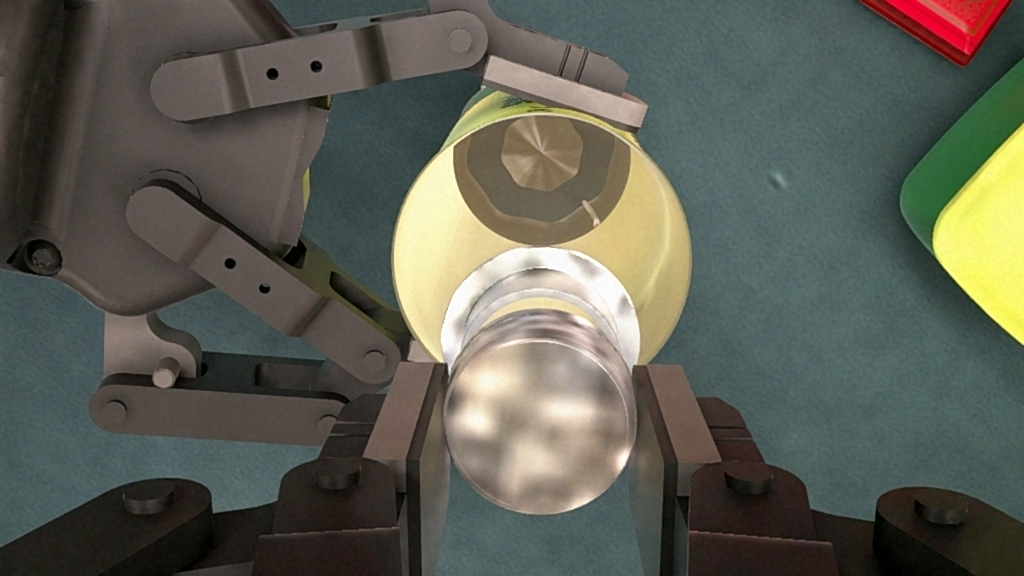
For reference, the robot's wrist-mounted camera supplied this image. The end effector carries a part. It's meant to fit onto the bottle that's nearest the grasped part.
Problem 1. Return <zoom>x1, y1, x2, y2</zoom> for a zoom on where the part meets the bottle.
<zoom>380, 250, 680, 550</zoom>
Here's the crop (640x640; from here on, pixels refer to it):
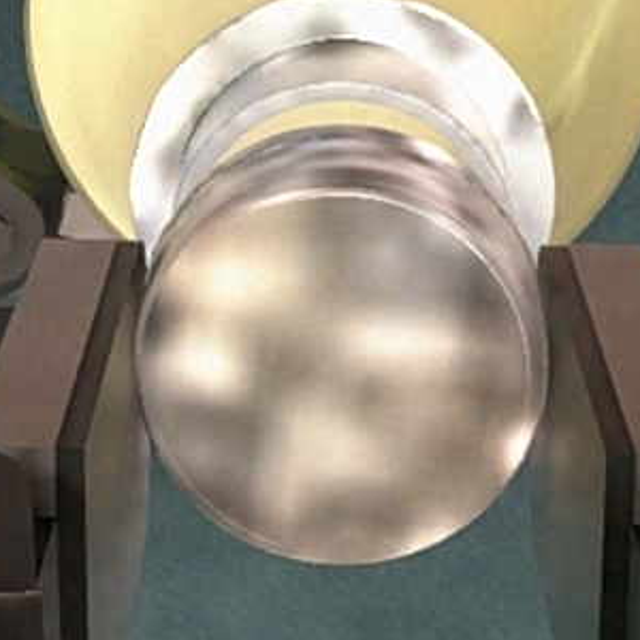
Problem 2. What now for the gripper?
Tilt the part's rear end 4 degrees to the far side, pivoting on its leading end. Move the part 3.8 mm to the near side. Then guide it straight on.
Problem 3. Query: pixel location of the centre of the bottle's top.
(342, 248)
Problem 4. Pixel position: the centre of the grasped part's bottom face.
(341, 317)
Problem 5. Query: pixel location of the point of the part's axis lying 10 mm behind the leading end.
(341, 363)
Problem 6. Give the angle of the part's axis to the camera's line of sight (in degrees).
18 degrees
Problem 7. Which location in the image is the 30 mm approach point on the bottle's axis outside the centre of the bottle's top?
(346, 426)
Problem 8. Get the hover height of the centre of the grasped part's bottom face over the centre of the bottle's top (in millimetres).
3.5 mm
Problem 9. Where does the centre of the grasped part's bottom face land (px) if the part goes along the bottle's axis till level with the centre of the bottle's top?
(341, 298)
